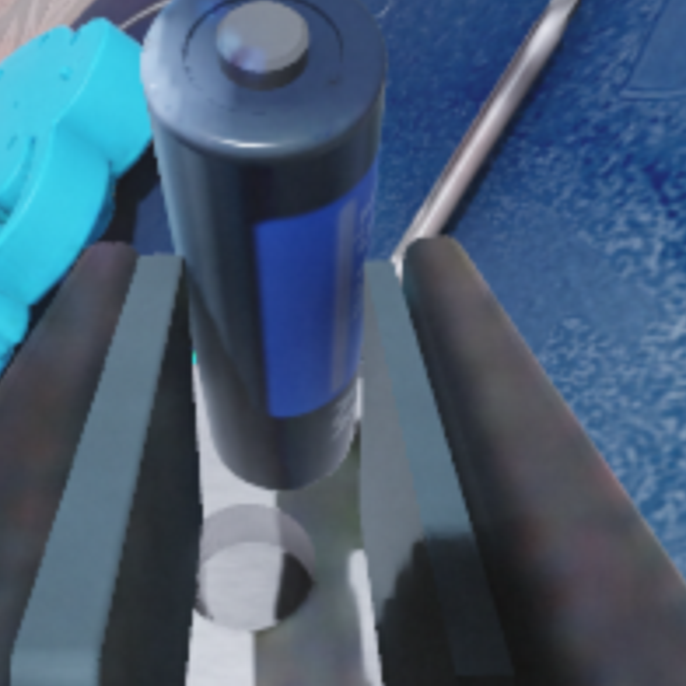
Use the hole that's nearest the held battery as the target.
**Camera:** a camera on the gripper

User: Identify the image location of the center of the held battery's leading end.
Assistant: (282, 428)
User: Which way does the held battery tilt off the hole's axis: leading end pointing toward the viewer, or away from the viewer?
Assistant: away
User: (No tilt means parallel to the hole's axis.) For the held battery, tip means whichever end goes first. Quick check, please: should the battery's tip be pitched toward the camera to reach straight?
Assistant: Yes
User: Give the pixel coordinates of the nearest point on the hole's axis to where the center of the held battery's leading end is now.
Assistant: (226, 429)
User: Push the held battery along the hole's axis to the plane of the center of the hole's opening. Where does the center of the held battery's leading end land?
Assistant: (290, 564)
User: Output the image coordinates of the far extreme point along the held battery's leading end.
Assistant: (275, 365)
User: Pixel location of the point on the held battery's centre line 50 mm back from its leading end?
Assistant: (261, 36)
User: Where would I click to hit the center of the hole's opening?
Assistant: (246, 565)
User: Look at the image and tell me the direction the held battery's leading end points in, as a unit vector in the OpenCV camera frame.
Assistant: [0.02, 0.40, 0.92]
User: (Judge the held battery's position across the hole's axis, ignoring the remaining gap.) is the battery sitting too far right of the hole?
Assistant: yes
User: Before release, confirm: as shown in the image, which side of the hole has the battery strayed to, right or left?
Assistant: Right
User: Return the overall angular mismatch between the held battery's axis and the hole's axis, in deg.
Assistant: 5 degrees
